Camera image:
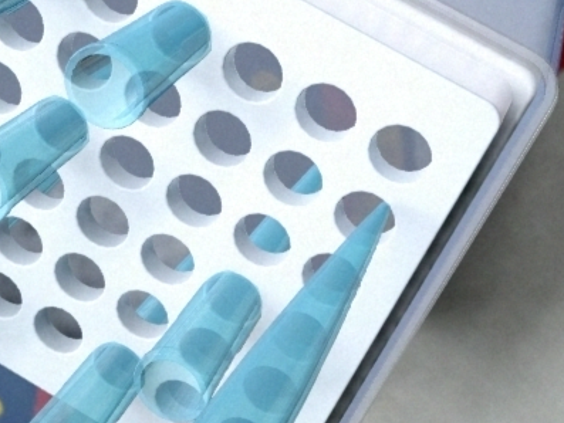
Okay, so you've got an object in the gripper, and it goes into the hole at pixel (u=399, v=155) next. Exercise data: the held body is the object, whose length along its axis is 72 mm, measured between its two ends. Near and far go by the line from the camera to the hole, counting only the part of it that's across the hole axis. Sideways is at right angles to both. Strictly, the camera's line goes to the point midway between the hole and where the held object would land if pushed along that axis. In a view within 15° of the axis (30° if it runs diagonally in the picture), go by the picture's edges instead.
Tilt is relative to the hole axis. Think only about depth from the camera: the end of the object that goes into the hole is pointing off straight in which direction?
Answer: Away from the camera
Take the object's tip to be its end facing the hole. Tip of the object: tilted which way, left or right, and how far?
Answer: 2.6° to the right
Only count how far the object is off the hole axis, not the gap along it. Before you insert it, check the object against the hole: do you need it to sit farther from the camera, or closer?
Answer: Closer
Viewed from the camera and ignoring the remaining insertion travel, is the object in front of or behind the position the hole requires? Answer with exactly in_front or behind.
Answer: behind
